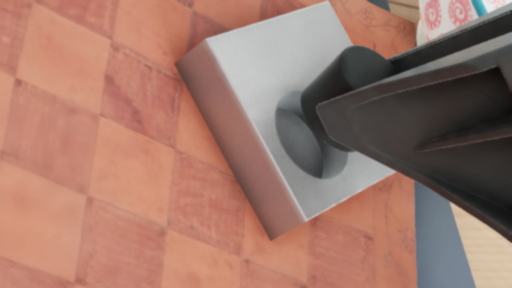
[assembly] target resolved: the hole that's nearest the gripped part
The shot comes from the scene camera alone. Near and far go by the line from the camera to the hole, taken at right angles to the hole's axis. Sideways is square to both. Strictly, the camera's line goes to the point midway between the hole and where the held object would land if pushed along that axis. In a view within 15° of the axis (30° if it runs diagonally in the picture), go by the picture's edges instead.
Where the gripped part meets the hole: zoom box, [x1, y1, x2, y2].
[230, 10, 450, 230]
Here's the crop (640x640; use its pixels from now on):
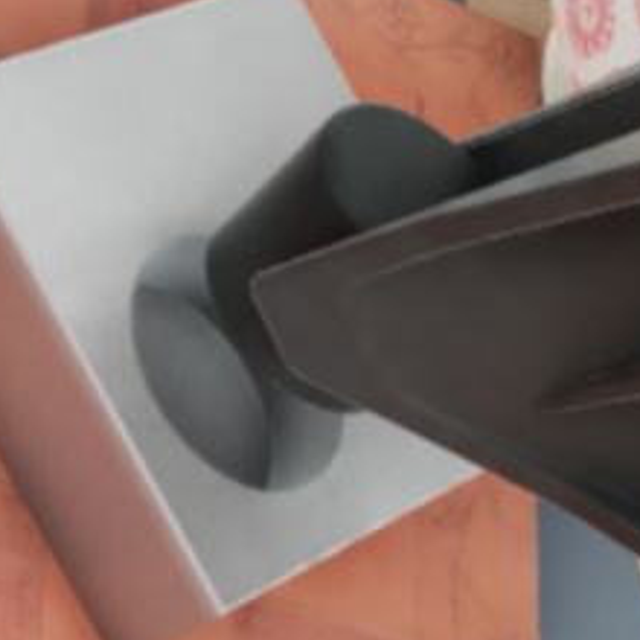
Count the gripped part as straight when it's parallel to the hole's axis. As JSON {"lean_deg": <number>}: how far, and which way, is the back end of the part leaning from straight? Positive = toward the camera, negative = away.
{"lean_deg": -4}
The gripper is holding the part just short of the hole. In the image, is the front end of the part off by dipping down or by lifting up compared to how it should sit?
down
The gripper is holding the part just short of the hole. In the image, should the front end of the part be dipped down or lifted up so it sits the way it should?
up
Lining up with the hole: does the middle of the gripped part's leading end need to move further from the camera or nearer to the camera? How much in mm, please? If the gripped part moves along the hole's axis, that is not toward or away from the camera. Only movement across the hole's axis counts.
Nearer, 9.3 mm
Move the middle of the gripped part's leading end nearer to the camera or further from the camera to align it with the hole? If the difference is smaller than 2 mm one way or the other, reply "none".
Nearer
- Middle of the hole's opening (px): (239,361)
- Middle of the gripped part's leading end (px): (299,315)
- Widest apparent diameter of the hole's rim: 282 px
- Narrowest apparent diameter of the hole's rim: 179 px
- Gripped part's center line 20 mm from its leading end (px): (405,217)
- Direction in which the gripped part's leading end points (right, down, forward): [-0.57, 0.56, 0.60]
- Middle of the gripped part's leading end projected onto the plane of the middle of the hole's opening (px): (277,329)
